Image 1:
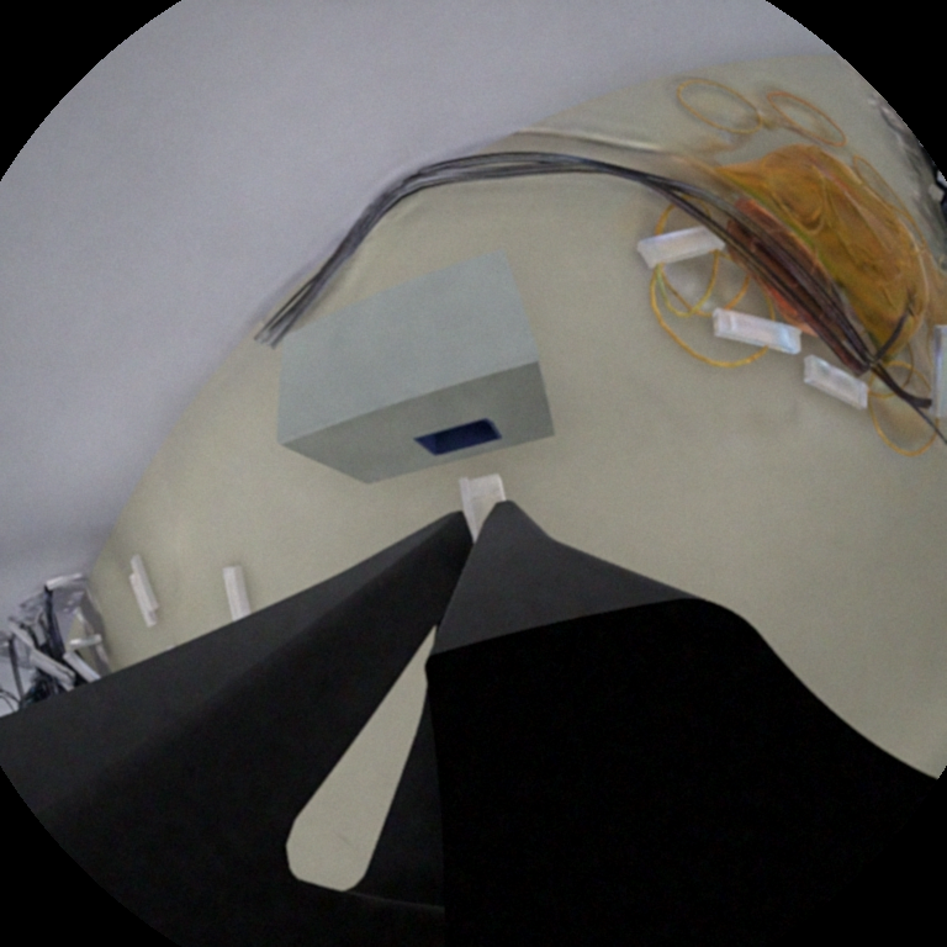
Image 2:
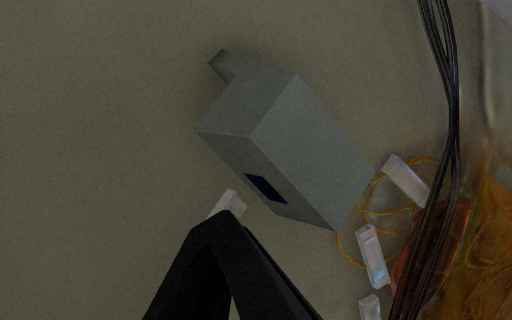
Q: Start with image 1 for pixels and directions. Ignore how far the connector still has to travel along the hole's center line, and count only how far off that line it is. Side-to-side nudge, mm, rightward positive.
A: -2.4 mm

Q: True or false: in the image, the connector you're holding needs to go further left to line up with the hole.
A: True

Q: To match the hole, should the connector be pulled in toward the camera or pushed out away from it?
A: Pulled in

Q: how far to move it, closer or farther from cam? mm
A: closer, 9.9 mm
